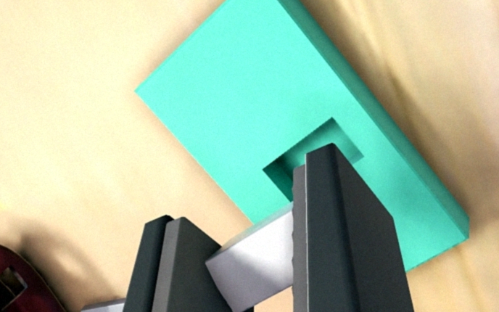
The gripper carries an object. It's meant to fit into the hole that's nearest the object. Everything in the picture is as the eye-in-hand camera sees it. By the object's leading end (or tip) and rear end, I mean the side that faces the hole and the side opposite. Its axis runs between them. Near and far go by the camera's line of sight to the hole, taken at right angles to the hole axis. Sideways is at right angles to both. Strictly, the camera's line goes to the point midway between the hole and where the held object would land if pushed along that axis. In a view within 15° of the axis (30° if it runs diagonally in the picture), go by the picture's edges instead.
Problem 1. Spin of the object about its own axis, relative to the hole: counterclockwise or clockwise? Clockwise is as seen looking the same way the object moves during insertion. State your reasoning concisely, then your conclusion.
Across its leading end, its midline runs from [274, 212] to [306, 261]
Matched to the hole, that would run from [273, 213] to [308, 260]
So it's rolled about 4° clockwise
Final answer: Clockwise
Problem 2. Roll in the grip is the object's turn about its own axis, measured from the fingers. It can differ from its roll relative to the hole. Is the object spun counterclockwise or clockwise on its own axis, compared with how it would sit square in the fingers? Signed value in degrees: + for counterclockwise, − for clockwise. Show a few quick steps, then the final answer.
Across its leading end, its midline runs from [274, 212] to [306, 261]
Square in the fingers, that would run from [278, 210] to [302, 262]
So it's rolled about 9° counterclockwise
Final answer: 9
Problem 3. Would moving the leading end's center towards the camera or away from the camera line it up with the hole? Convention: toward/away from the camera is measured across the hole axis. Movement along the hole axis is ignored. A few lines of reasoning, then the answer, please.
Leading end at [290, 236], hole at [311, 163]
Gap along the axis ≈ 31.2 mm
Pushed straight in, it lands at [329, 163]
Its miss has a component of 8.5 px towards the camera
Scale that way ≈ 4.15 px/mm
Offset = 8.5 / 4.15 = 2.0 mm
Final answer: Away
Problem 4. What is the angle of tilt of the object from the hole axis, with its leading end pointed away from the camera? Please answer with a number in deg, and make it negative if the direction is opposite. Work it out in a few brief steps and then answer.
Leading end at [290, 236]
10 mm back along its center line: [269, 258]
If it were straight, that would be at [273, 269]
The difference has a component of 6.9 px towards the camera
At about 5.14 px/mm, that's 6.9 / 5.14 = 1.3 mm
Its rear end leans asin(1.3 / 10) = 7° that way, so its leading end points away from the camera
Final answer: 7
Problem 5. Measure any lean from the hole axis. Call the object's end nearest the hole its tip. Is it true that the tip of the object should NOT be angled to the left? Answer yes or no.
no
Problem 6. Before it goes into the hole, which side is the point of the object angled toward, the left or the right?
It's angled toward the right.
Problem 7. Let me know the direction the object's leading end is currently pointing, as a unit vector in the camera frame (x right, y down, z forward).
[0.29, -0.30, 0.91]
